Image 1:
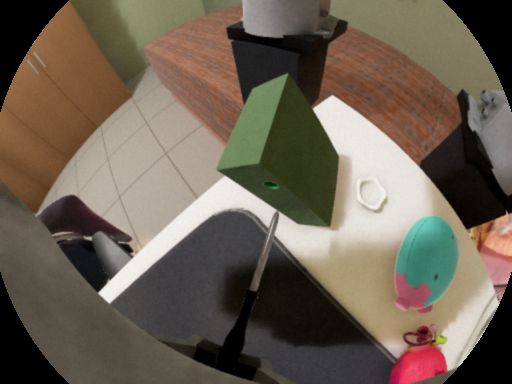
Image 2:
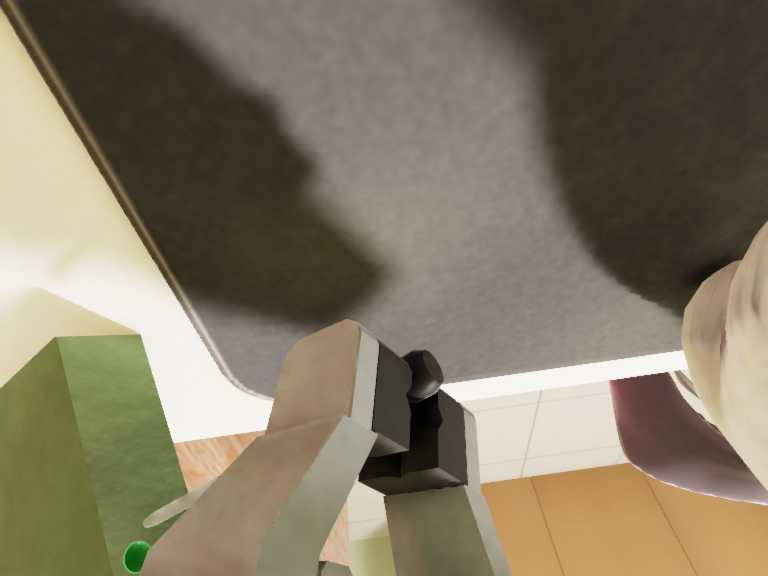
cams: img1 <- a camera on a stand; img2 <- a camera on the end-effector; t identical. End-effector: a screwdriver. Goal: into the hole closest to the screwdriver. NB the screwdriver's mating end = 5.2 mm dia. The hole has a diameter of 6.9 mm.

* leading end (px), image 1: [277, 210]
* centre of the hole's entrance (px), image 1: [271, 185]
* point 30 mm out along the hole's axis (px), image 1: [251, 253]
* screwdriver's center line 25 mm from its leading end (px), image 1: [261, 265]
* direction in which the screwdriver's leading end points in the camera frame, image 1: [0.30, -0.91, 0.29]
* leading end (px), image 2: [143, 525]
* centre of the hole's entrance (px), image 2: [138, 556]
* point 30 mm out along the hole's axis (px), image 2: [210, 520]
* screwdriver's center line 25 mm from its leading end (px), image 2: [208, 489]
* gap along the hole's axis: 9.2 mm
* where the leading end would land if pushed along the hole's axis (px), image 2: [123, 536]
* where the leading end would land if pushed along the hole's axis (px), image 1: [282, 191]
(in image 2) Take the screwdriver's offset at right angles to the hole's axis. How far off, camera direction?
2.0 mm too close to the camera.
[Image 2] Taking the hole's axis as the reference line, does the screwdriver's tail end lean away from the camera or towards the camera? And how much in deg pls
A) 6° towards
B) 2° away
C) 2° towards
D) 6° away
B
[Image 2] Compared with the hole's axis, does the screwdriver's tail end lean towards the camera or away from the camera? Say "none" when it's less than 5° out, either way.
none
